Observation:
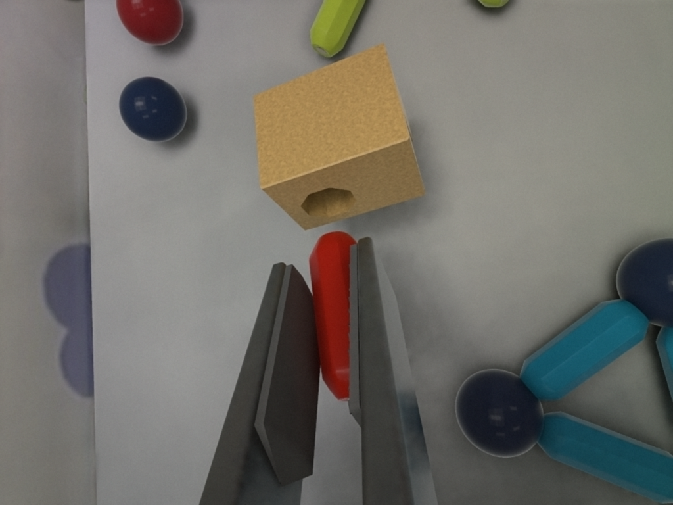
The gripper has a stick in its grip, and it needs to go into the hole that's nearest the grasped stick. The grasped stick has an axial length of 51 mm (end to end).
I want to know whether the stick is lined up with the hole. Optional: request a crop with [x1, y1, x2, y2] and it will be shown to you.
[210, 150, 440, 380]
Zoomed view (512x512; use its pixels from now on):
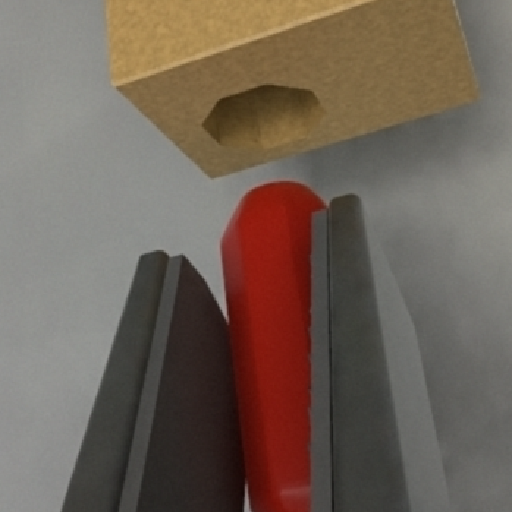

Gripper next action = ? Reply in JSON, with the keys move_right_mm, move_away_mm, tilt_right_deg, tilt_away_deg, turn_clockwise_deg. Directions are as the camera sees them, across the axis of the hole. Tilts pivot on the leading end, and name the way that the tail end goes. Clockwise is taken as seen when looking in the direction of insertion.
{"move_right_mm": 0.0, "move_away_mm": 0.1, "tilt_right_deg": 0, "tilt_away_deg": 3, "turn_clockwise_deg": 0}
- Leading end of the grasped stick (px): [276, 199]
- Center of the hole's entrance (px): [264, 119]
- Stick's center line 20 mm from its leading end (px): [295, 323]
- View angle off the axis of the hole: 59°
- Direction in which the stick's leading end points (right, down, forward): [-0.13, -0.88, 0.45]
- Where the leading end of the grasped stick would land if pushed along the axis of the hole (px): [264, 119]
